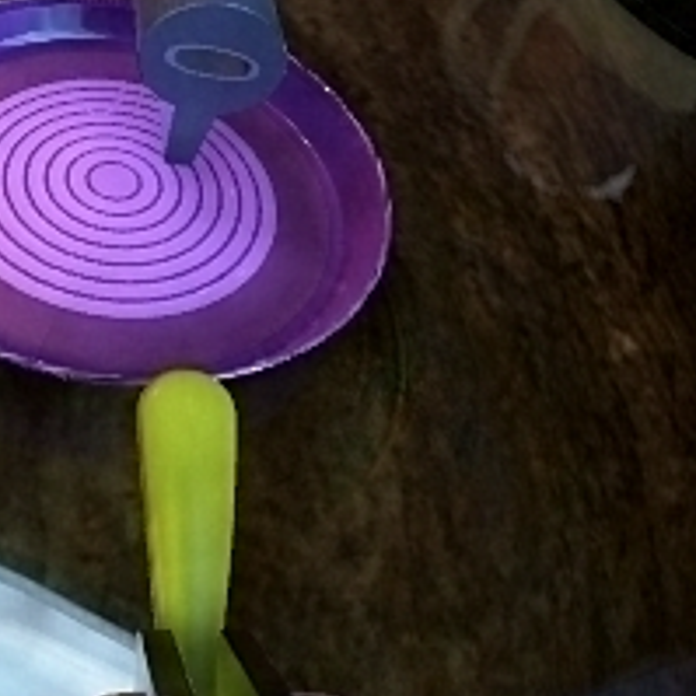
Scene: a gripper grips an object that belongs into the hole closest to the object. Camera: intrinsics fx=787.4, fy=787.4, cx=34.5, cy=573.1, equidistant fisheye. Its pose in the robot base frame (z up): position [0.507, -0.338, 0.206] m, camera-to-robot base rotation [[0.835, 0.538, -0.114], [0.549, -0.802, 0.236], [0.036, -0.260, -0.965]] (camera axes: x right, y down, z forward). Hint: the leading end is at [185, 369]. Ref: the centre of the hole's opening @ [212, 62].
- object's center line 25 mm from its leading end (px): [187, 476]
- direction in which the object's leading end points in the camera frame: [0.01, -1.00, 0.03]
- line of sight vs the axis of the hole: 38 deg
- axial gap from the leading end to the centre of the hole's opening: 113.1 mm
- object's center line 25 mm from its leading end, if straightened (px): [187, 469]
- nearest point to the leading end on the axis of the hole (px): [244, 368]
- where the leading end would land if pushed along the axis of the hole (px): [168, 65]
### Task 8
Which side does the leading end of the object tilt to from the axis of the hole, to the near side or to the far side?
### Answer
near side
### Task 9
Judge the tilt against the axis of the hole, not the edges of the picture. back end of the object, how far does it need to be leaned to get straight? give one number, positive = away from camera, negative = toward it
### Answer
-14°
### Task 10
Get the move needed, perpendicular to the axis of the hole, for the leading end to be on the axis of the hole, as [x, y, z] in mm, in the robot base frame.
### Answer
[11.4, 6.6, 3.5]
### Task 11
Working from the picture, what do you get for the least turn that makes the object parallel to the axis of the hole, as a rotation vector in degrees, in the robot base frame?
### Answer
[-12, -7, -3]
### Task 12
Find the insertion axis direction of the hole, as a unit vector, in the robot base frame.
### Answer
[-0.50, 0.87, 0.00]
